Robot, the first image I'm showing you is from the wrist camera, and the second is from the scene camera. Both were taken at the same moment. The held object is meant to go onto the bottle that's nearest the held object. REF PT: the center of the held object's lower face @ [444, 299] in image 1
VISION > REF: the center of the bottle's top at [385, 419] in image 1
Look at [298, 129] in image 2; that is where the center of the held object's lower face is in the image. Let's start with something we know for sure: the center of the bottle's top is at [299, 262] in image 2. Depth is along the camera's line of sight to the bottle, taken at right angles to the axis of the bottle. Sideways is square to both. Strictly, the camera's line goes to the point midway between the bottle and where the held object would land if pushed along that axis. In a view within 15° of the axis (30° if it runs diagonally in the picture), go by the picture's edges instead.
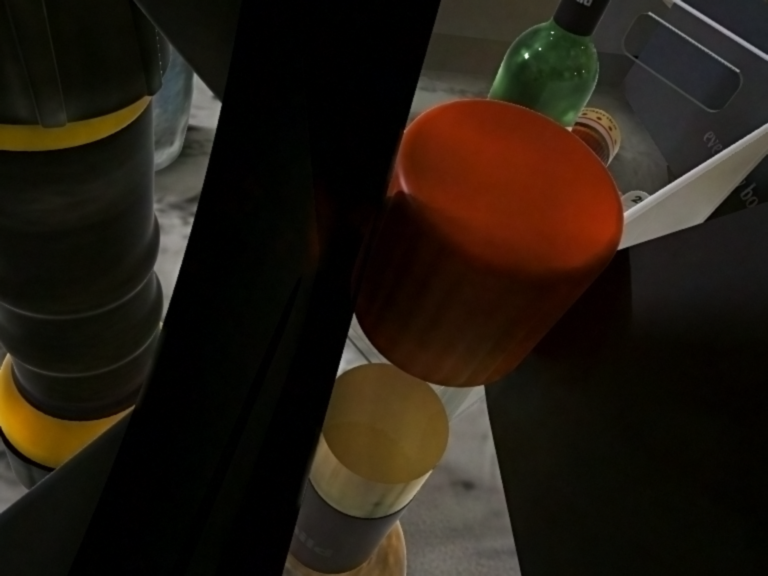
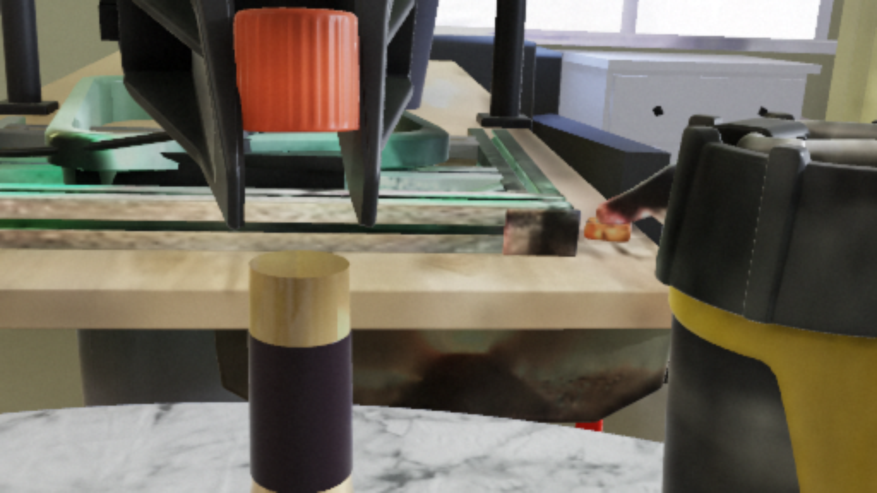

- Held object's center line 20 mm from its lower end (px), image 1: [509, 190]
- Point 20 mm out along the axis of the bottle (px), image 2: [299, 166]
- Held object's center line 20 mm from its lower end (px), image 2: [296, 23]
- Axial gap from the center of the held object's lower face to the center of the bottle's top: 2.77 cm
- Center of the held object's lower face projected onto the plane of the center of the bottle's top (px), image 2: [299, 266]
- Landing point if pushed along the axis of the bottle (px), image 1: [389, 406]
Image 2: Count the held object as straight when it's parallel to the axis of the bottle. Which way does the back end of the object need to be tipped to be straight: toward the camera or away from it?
The back end needs to be tipped toward the camera.
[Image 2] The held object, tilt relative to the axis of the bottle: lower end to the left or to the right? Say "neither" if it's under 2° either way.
neither
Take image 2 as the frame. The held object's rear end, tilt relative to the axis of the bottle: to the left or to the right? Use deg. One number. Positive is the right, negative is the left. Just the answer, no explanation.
-1
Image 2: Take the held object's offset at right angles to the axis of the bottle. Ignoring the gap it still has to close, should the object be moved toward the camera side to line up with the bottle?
No
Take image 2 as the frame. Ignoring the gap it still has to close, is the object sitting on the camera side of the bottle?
Yes
